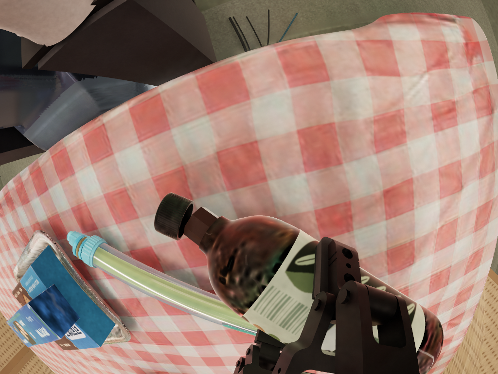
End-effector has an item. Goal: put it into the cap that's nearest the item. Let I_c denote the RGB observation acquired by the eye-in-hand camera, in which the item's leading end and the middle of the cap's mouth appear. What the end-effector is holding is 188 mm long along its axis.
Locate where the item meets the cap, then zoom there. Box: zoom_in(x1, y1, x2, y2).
zoom_in(150, 110, 320, 280)
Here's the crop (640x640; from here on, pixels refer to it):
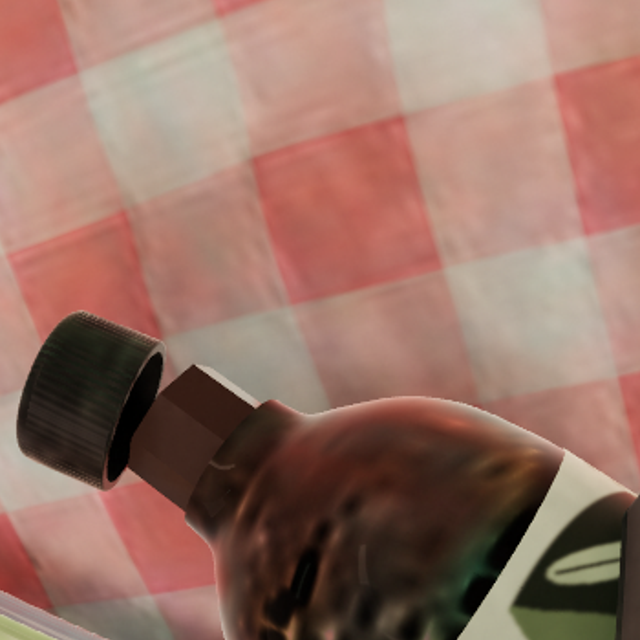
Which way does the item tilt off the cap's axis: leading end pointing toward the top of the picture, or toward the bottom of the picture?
Up
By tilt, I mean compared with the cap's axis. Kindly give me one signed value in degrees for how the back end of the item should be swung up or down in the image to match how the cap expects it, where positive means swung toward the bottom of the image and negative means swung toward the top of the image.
-14°
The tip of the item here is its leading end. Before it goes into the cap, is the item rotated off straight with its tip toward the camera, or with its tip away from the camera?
It's rotated with its tip away from the camera.
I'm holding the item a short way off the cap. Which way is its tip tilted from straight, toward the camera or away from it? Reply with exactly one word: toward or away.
away
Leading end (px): [169, 416]
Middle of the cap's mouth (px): [135, 417]
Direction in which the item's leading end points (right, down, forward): [-0.82, -0.52, 0.22]
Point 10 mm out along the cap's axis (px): [187, 438]
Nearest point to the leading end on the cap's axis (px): [164, 429]
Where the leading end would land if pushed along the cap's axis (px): [140, 405]
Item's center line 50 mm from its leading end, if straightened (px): [436, 515]
